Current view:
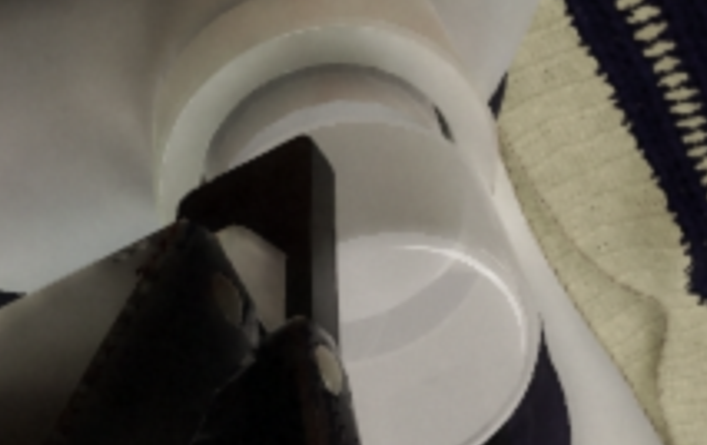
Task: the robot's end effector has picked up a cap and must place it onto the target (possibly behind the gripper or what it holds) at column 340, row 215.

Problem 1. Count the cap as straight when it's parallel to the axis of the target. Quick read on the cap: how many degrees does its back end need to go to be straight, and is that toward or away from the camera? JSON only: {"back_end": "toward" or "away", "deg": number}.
{"back_end": "toward", "deg": 3}
